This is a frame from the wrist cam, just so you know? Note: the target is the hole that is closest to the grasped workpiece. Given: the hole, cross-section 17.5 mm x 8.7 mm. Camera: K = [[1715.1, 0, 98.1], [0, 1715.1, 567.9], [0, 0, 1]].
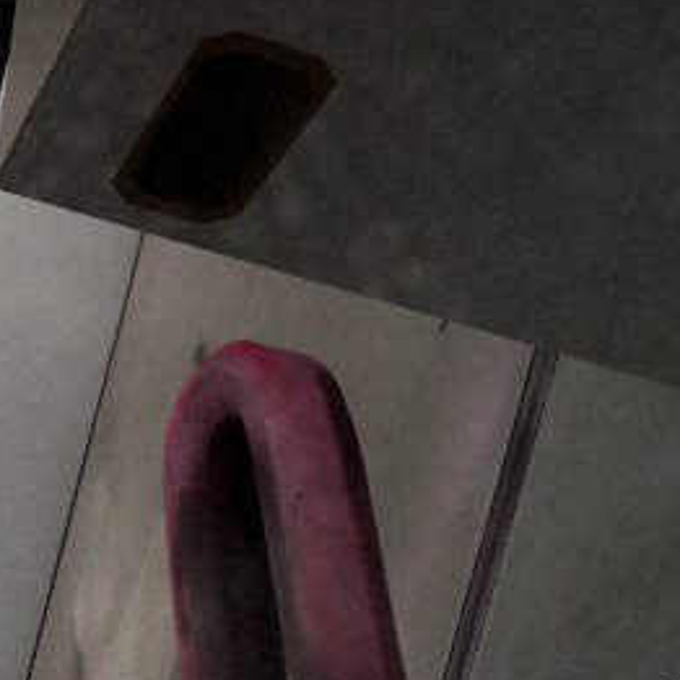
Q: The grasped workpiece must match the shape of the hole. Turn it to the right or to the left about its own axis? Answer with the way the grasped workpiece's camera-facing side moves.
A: left
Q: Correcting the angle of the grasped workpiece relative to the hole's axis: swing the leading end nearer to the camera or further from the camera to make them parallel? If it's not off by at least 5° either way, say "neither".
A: neither
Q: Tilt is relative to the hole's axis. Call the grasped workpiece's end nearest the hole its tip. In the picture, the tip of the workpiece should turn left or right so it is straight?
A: right
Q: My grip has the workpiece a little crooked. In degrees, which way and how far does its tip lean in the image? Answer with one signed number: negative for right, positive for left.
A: 11°
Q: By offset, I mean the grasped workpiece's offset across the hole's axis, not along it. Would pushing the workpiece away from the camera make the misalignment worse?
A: Yes
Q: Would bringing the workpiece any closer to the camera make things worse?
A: No
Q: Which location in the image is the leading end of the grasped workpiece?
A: [238, 360]
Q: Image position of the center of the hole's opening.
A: [219, 135]
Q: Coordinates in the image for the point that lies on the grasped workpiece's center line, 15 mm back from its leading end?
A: [270, 543]
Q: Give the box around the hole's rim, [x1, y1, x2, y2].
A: [130, 52, 314, 207]
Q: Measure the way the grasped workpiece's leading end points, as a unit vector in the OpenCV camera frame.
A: [-0.11, -0.90, 0.43]
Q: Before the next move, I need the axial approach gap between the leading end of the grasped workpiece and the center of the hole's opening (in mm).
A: 16.0 mm
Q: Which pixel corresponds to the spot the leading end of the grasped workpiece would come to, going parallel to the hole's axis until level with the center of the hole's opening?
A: [248, 182]
